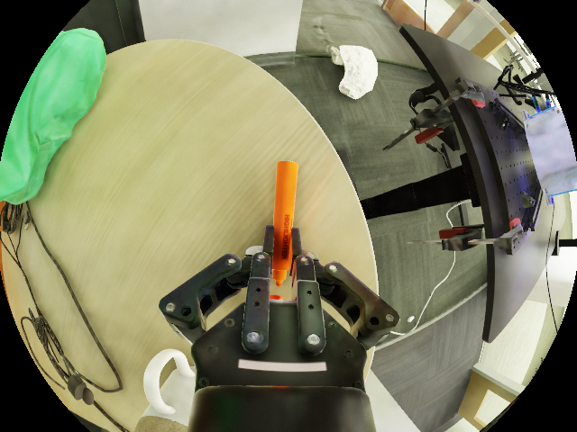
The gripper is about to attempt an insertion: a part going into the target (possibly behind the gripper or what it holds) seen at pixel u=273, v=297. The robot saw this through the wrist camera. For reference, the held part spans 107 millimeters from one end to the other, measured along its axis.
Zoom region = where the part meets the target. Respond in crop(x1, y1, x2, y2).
crop(220, 230, 320, 330)
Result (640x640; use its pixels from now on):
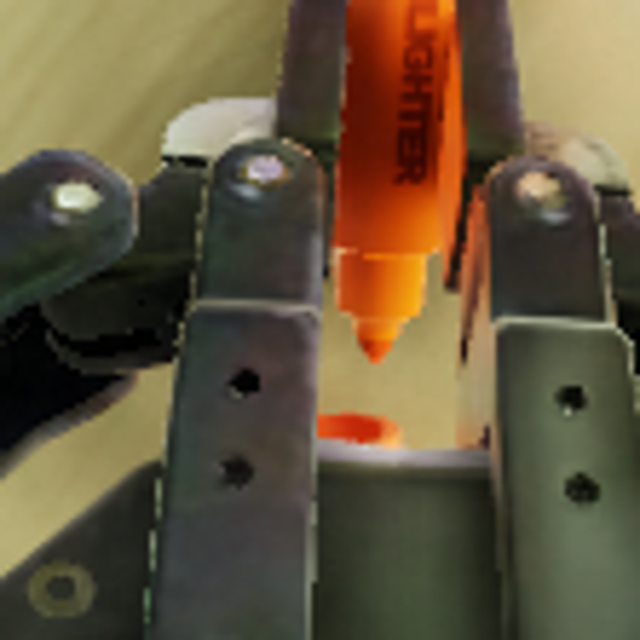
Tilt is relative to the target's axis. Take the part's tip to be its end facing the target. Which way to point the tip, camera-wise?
Toward the camera.
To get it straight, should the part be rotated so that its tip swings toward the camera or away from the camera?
Toward the camera
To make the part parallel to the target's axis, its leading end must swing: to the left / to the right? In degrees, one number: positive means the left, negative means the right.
-5
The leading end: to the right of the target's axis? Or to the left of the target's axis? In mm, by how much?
right, 4.7 mm
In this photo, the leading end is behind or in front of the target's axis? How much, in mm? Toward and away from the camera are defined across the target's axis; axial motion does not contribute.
Hard to tell from this view: probably between 6.0 mm in front and 5.0 mm behind. A closer look or another angle would help.
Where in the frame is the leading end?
(373, 367)
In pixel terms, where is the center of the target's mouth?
(340, 429)
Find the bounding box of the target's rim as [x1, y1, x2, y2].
[296, 416, 384, 444]
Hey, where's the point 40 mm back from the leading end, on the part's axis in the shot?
(394, 78)
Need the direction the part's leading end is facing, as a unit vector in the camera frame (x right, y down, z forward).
[-0.07, 1.00, 0.01]
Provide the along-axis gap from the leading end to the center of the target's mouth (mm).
9.0 mm
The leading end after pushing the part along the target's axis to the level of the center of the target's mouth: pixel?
(375, 429)
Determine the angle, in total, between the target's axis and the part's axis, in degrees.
7°
